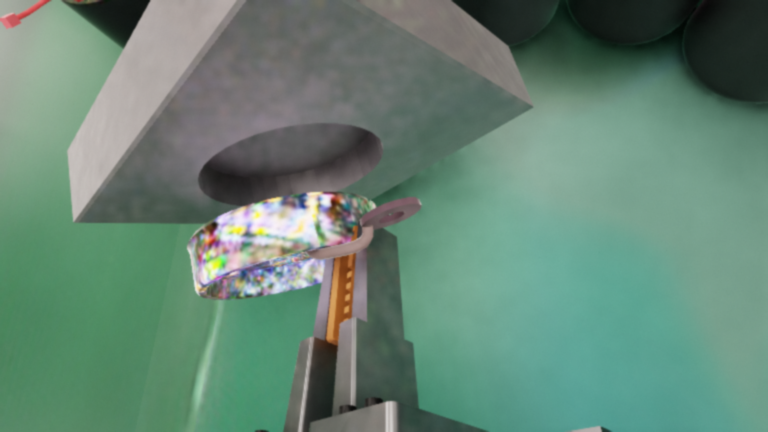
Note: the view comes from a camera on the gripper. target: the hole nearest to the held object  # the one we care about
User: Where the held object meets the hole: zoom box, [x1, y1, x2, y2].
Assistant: [10, 10, 430, 430]
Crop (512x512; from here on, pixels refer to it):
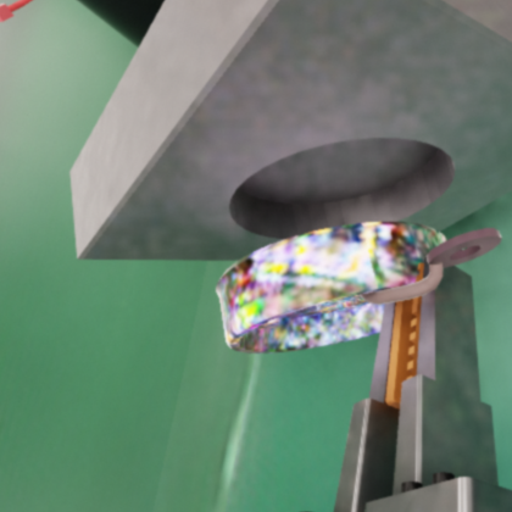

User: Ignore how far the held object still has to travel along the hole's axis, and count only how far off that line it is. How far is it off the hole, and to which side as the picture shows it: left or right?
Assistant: 8.6 mm to the left

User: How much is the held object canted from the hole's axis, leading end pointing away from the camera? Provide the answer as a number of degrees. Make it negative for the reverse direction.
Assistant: 1

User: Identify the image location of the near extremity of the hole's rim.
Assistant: (339, 141)

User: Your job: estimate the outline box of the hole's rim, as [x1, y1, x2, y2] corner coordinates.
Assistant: [229, 137, 454, 240]

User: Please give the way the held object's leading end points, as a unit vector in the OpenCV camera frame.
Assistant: [-0.26, -0.92, 0.27]

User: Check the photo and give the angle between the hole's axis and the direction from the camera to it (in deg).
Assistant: 66°

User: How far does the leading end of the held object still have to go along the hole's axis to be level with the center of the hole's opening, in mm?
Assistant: 22.5 mm

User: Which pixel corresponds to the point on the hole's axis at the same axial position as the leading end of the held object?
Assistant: (363, 257)

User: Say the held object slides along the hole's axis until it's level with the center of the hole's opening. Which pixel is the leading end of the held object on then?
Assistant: (324, 203)

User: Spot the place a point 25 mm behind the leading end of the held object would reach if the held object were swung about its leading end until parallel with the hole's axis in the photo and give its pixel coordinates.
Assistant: (354, 337)
